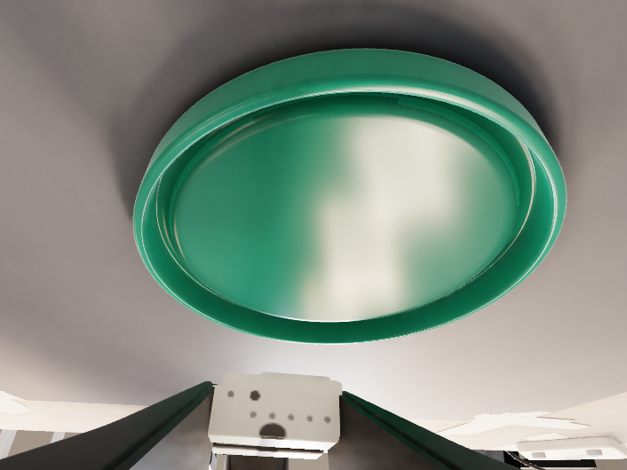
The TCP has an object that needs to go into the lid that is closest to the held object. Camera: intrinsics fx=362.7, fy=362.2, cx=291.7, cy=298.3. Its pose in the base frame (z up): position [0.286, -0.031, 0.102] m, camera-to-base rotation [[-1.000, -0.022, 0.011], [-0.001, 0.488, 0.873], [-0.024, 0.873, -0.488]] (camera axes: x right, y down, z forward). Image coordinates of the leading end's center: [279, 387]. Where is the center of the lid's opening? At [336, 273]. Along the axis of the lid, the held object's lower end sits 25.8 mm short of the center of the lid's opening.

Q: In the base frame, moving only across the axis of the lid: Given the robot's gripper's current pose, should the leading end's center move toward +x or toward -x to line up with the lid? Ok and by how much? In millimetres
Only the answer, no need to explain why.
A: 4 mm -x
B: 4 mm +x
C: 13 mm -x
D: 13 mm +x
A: C

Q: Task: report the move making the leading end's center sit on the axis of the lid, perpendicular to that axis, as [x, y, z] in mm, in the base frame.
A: [-12.8, -7.7, 0.0]

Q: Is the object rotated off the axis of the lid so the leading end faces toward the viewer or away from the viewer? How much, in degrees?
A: 2° away

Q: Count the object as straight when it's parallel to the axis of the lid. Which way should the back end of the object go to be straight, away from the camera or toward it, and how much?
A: Away from the camera, 2 degrees.

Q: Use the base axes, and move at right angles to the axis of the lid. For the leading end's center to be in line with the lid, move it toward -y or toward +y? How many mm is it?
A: 8 mm -y

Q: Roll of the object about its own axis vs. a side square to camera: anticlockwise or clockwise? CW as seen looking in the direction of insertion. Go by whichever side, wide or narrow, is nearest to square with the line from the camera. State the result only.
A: clockwise

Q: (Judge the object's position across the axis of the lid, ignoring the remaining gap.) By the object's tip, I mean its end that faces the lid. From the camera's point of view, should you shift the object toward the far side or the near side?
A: The near side

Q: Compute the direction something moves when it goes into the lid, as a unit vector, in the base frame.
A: [0.00, 0.00, -1.00]

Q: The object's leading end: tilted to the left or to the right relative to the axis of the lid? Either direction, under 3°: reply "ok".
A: ok

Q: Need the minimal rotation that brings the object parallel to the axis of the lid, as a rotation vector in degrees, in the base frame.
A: [-2, -1, 0]
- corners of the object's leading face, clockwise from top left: [226, 365], [342, 374], [321, 404], [229, 398]
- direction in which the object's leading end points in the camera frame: [0.04, -0.85, 0.52]
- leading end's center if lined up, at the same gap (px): [341, 378]
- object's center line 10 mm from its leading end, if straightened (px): [277, 434]
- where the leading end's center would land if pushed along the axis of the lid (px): [283, 288]
